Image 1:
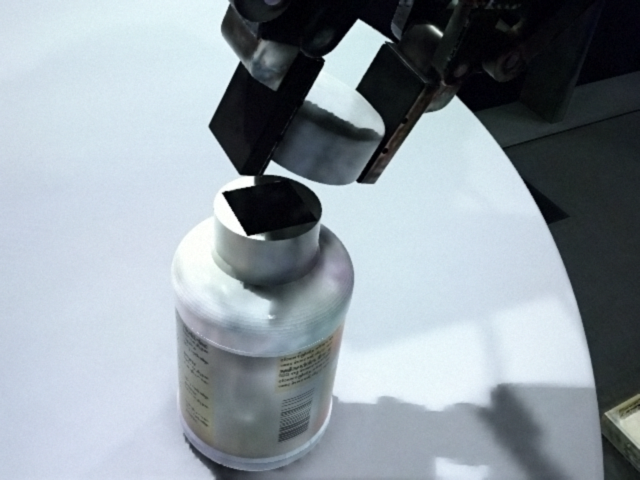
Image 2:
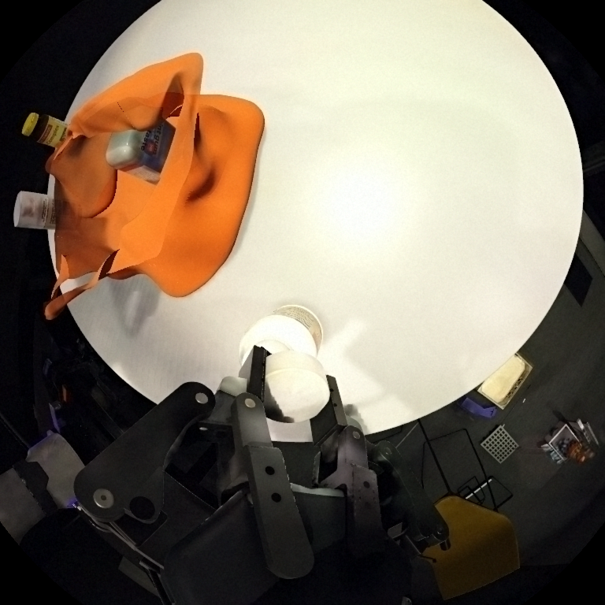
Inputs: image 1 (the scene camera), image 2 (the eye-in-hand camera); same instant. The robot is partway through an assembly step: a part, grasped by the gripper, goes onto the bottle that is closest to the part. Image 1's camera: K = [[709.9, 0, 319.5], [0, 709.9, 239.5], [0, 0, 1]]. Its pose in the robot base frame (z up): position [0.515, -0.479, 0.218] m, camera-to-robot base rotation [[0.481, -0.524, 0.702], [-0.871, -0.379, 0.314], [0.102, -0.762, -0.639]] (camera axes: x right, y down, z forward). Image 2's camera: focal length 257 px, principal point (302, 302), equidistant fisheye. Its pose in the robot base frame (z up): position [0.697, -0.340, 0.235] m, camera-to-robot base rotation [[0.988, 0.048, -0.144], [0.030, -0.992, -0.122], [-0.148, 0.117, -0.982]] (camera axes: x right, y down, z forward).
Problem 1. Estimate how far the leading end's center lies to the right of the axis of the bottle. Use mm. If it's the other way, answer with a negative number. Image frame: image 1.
+7.8
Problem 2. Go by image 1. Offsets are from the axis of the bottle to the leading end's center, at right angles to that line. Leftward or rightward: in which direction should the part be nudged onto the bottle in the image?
Leftward
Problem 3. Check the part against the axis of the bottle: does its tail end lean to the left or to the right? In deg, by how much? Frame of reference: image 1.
right, 21°
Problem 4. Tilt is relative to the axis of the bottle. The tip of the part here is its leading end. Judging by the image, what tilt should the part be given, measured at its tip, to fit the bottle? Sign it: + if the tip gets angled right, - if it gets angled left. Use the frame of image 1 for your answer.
21°
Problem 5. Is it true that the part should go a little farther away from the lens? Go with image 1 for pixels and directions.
No
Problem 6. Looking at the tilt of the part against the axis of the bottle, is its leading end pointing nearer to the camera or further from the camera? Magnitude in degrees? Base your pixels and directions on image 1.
nearer, 4°
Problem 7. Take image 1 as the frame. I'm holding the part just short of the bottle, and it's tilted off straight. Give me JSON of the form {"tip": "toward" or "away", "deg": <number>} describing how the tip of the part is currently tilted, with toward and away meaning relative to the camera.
{"tip": "toward", "deg": 4}
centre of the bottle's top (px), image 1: (268, 205)
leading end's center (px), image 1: (301, 141)
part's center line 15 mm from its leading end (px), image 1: (324, 98)
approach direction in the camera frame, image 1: [-0.10, 0.76, 0.64]
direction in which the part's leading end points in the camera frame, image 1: [-0.46, 0.72, 0.52]
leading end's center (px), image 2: (289, 379)
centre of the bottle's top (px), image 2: (265, 368)
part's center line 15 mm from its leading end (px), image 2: (291, 398)
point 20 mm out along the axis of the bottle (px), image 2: (255, 382)
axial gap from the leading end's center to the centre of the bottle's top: 12.6 mm
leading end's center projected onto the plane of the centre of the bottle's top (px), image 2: (293, 371)
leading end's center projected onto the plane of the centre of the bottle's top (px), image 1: (297, 177)
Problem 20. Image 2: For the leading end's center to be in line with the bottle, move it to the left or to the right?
left
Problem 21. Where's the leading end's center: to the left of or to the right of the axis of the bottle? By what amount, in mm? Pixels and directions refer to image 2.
right, 17.3 mm
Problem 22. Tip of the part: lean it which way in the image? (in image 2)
Right
